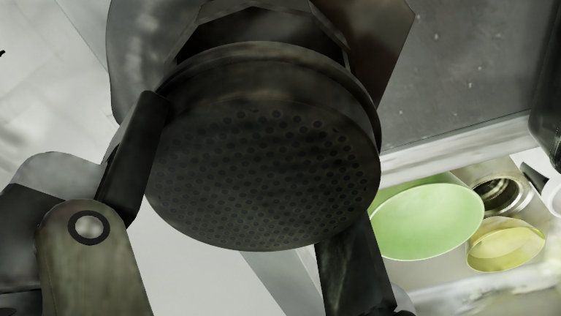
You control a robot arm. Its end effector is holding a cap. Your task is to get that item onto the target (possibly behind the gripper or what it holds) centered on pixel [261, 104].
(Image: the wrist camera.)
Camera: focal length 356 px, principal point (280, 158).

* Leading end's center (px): (261, 148)
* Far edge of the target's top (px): (262, 177)
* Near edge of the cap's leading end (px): (260, 39)
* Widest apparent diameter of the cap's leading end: 237 px
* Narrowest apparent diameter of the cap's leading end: 177 px
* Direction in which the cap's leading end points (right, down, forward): [-0.04, -0.71, 0.70]
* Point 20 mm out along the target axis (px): (262, 141)

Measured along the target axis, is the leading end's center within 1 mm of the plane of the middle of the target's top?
No
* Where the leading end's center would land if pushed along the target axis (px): (261, 132)
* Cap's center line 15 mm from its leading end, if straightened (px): (261, 180)

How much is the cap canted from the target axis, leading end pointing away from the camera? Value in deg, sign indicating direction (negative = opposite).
-6

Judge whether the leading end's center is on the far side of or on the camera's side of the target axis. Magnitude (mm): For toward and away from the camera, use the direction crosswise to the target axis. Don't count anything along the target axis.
Far side, 10.8 mm

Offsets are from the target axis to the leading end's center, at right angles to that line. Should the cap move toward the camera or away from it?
toward
